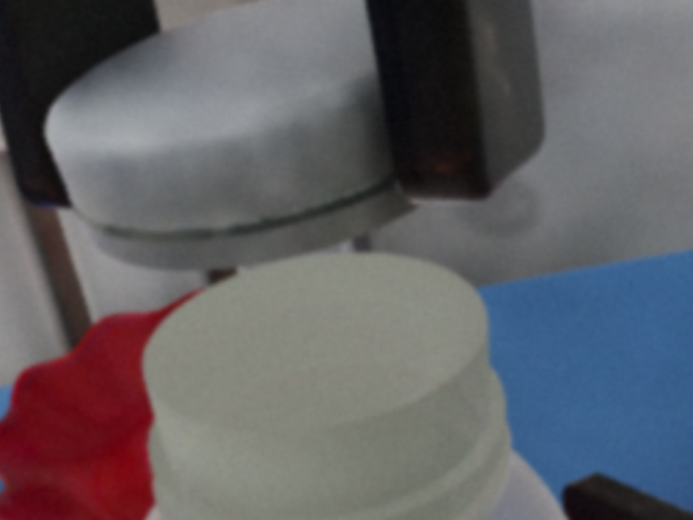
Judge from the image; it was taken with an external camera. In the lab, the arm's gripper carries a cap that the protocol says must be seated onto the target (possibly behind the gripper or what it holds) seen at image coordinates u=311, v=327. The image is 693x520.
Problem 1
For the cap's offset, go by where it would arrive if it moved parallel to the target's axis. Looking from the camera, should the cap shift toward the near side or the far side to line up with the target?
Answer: Near side
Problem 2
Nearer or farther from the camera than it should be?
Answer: farther
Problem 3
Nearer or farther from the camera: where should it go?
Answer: nearer
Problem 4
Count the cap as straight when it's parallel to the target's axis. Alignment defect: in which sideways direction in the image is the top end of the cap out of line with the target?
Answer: Left
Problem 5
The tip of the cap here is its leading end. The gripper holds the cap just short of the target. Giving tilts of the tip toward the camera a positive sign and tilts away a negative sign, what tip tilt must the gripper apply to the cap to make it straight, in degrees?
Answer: +6°
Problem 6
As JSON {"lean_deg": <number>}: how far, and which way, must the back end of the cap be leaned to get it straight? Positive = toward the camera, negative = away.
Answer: {"lean_deg": -6}
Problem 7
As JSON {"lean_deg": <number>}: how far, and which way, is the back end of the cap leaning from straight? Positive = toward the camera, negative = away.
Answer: {"lean_deg": 6}
